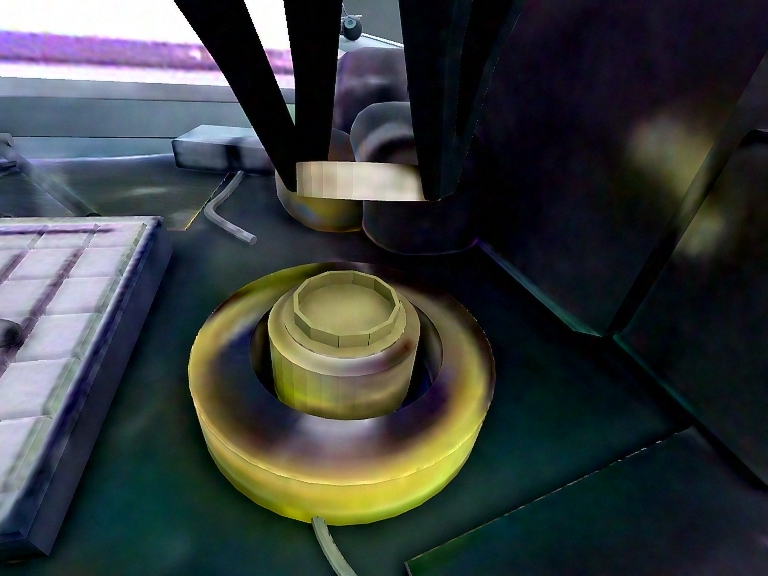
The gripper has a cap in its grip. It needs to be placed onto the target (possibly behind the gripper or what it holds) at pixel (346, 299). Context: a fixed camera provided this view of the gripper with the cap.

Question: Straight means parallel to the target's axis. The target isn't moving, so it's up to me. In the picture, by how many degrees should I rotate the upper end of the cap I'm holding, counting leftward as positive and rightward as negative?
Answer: -3°

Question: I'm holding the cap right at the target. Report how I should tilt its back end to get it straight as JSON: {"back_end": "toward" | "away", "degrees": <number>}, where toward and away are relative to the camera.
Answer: {"back_end": "toward", "degrees": 21}

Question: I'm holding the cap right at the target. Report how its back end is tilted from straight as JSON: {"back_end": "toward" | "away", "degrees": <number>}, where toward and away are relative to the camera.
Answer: {"back_end": "away", "degrees": 21}

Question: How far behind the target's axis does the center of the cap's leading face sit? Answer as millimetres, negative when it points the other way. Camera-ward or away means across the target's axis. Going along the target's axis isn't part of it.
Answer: 5.2

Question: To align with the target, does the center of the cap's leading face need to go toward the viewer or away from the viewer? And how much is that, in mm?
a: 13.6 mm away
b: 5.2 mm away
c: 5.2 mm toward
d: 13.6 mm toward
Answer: c

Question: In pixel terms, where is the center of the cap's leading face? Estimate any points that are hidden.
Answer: [369, 197]

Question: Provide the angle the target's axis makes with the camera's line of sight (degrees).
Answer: 52°

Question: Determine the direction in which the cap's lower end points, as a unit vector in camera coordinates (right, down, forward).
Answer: [-0.03, 0.97, 0.26]

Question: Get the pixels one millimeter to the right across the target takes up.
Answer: 3.1

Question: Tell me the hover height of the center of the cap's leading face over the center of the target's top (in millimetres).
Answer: 32.9 mm

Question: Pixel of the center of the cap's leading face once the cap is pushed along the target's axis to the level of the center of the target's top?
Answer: [362, 290]
